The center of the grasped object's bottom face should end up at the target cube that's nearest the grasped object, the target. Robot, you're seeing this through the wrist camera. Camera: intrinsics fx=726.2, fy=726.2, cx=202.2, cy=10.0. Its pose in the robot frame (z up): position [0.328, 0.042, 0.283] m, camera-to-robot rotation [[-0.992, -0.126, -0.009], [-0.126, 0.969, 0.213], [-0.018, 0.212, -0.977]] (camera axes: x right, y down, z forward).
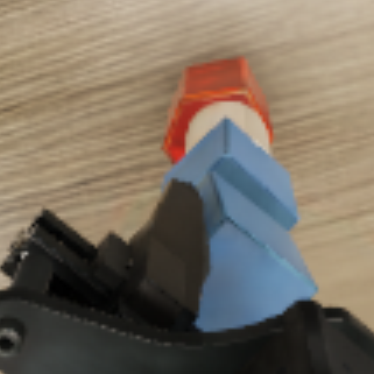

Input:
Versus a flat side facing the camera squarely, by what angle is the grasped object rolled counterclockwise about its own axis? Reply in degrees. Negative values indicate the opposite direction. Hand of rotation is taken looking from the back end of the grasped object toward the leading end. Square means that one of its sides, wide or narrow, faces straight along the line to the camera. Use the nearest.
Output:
33
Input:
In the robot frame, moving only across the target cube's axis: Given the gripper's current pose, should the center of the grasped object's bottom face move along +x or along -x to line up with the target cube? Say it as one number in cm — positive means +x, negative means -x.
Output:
-0.33
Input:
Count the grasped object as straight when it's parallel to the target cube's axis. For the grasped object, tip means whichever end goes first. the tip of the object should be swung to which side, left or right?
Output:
right
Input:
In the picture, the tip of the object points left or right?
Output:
left
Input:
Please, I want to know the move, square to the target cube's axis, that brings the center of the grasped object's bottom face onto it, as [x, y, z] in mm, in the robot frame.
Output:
[-3.3, -3.2, 0.0]
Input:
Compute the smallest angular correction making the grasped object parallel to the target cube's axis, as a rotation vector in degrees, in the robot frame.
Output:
[-4, 7, 0]
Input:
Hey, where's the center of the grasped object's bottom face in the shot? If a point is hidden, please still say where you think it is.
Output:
x=214, y=242
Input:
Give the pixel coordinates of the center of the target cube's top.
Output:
x=227, y=222
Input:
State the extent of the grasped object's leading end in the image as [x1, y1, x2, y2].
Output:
[134, 167, 291, 315]
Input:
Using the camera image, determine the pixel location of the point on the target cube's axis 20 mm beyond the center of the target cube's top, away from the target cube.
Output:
x=228, y=262
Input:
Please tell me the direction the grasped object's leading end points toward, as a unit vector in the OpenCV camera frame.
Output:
[-0.12, -0.16, 0.98]
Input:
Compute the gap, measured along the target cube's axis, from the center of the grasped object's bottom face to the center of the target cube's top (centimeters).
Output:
0.58 cm
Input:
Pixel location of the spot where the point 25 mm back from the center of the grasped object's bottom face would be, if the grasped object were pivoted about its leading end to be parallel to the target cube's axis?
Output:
x=214, y=298
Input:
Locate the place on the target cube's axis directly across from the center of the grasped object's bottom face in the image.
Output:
x=227, y=233
